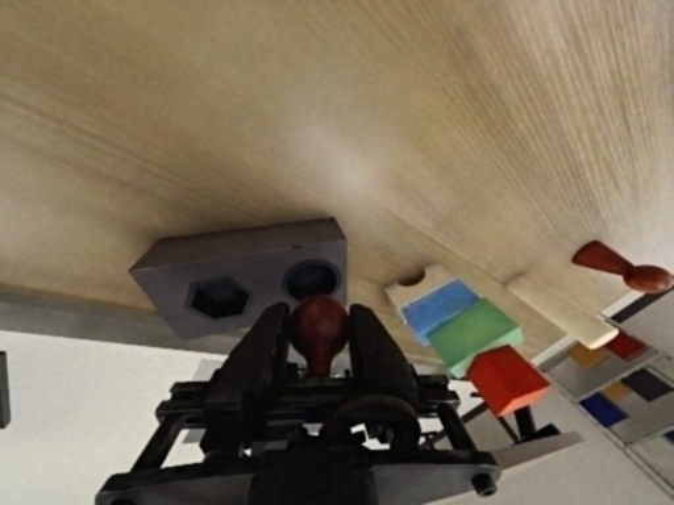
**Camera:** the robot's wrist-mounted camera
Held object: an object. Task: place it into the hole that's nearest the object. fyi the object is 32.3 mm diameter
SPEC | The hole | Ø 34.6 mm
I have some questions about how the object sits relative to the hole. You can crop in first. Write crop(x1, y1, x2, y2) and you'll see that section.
crop(240, 240, 420, 420)
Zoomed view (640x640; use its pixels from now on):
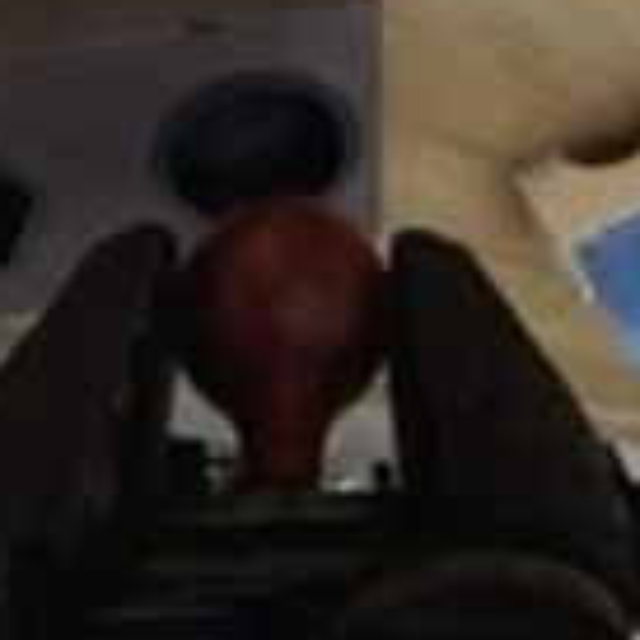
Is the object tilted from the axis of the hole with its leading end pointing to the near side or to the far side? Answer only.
Far side
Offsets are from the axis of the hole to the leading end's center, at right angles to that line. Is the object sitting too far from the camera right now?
No
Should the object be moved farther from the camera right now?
Yes
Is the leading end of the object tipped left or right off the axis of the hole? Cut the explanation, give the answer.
Right
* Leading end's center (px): [285, 267]
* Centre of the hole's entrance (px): [259, 159]
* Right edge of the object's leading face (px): [375, 253]
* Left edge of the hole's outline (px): [170, 180]
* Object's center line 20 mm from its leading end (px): [283, 366]
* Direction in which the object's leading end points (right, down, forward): [-0.07, -0.38, 0.92]
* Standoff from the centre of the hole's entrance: 30 mm
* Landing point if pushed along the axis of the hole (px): [258, 147]
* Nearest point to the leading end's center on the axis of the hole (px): [285, 280]
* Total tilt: 14°
